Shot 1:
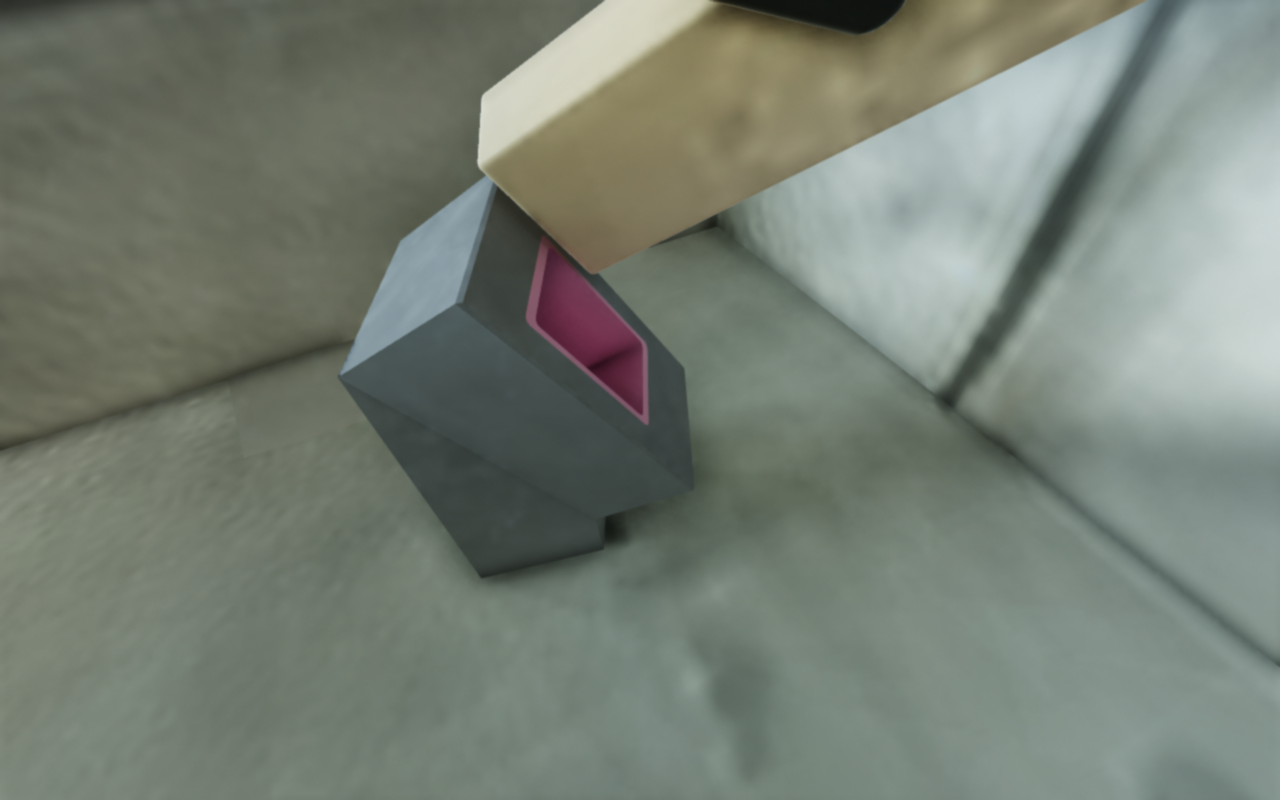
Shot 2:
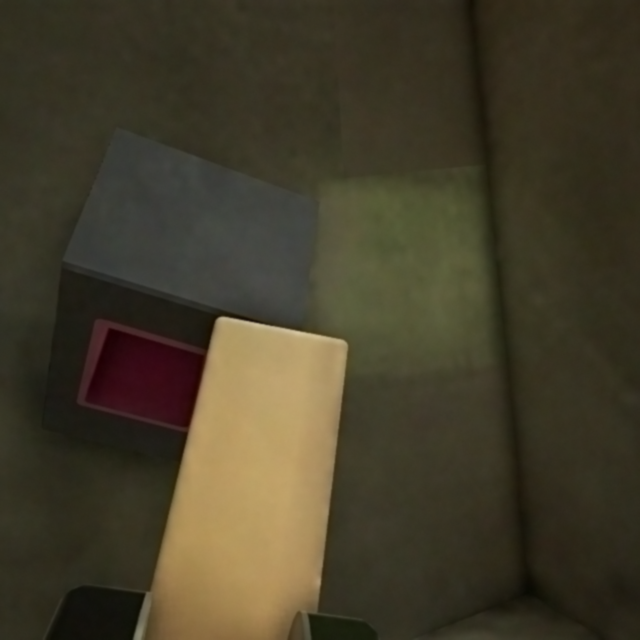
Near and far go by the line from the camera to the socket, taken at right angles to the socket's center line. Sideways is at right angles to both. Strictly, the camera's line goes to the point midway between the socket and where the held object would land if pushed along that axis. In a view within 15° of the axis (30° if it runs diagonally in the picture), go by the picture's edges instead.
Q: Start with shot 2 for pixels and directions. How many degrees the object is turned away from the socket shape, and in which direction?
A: 11° counterclockwise

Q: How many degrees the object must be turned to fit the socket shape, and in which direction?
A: 11° clockwise

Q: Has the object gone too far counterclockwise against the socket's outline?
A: Yes

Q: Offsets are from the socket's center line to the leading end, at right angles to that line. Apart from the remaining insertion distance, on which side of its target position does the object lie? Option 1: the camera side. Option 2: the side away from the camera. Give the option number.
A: 1

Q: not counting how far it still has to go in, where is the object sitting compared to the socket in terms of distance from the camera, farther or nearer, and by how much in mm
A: nearer, 16.1 mm

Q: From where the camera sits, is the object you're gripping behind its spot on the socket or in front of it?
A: In front

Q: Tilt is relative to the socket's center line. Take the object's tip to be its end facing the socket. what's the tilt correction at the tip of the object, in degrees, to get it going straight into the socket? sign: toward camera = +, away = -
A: -2°

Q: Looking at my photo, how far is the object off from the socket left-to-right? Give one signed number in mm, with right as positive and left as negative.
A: +15.4 mm
